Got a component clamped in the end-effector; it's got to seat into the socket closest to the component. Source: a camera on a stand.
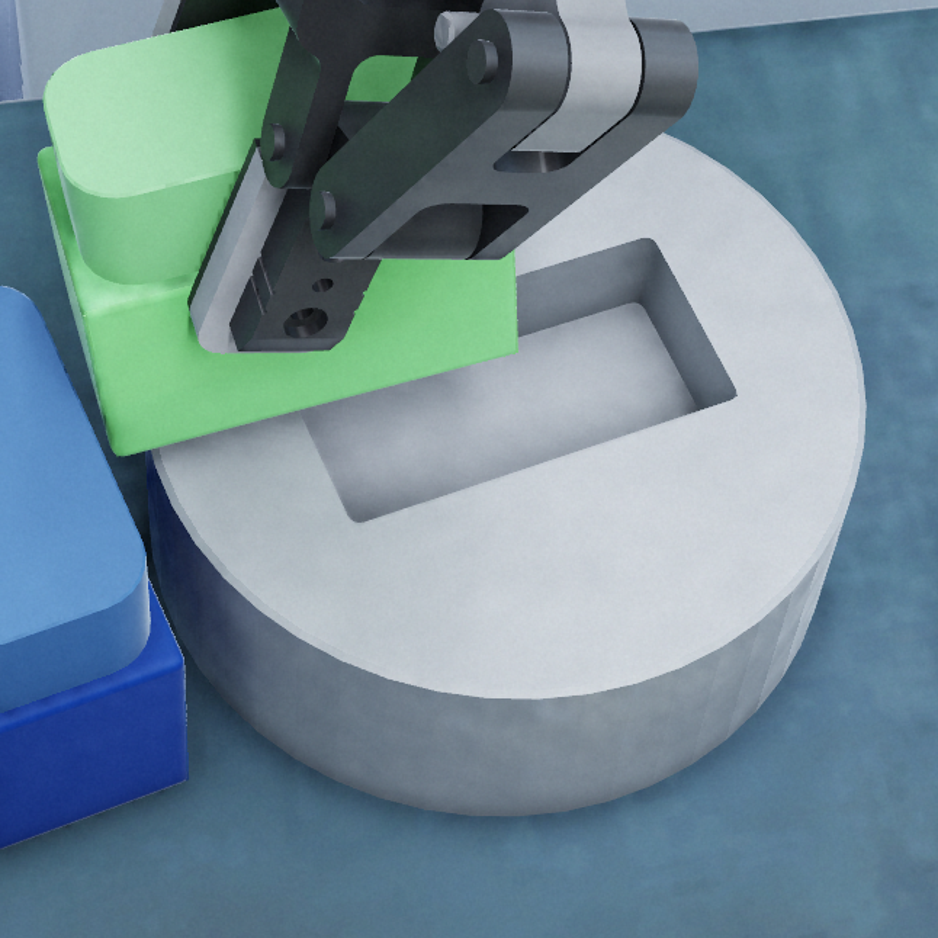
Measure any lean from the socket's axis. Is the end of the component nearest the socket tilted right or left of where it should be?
right

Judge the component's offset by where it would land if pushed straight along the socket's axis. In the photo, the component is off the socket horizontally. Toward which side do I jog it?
The right side

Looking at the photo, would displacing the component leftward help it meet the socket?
No

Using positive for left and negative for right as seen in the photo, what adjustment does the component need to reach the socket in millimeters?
-34 mm

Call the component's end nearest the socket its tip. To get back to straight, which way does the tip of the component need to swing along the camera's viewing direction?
Away from the camera

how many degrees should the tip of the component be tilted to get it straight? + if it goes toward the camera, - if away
-2°

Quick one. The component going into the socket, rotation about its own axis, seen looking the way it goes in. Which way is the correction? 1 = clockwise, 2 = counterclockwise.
2

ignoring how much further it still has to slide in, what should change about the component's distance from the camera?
make it closer

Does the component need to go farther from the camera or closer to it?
Closer to the camera, by 2 mm.
